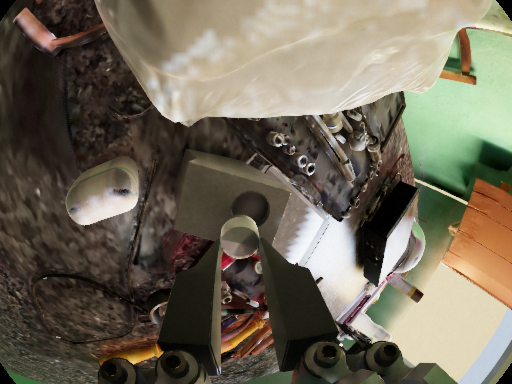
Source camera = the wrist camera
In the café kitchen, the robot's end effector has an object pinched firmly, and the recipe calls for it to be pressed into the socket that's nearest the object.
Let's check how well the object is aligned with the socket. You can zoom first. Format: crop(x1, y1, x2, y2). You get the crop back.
crop(170, 180, 270, 280)
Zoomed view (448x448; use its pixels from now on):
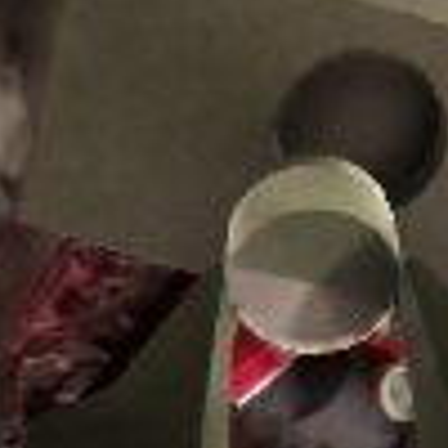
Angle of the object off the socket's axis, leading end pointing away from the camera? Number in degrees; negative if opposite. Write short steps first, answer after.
Leading end at (310, 227)
10 mm back along its center line: (313, 271)
If it were straight, that would be at (311, 265)
The difference has a component of 6.4 px farther from the camera
At about 8.69 px/mm, that's 6.4 / 8.69 = 0.7 mm
Its rear end leans asin(0.7 / 10) = 4° that way, so its leading end points closer to the camera
=> -4
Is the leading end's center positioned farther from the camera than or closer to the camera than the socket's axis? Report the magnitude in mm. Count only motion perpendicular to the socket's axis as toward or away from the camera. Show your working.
Leading end at (310, 227), socket at (361, 136)
Gap along the axis ≈ 18.5 mm
Pushed straight in, it lands at (309, 170)
Its miss has a component of 28.9 px farther from the camera
Scale that way ≈ 7.25 px/mm
Offset = 28.9 / 7.25 = 4.0 mm
=> farther, 4.0 mm
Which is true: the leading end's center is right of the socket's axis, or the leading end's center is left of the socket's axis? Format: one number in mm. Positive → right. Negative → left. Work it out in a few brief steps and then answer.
Leading end at (310, 227), socket at (361, 136)
Gap along the axis ≈ 18.5 mm
Pushed straight in, it lands at (309, 170)
Its miss has a component of 55.0 px left
Scale that way ≈ 7.69 px/mm
Offset = 55.0 / 7.69 = 7.2 mm
=> -7.2
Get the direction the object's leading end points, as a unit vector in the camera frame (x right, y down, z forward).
[-0.10, -0.30, 0.95]
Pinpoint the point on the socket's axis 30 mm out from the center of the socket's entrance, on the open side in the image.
(379, 229)
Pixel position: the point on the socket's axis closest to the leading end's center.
(371, 187)
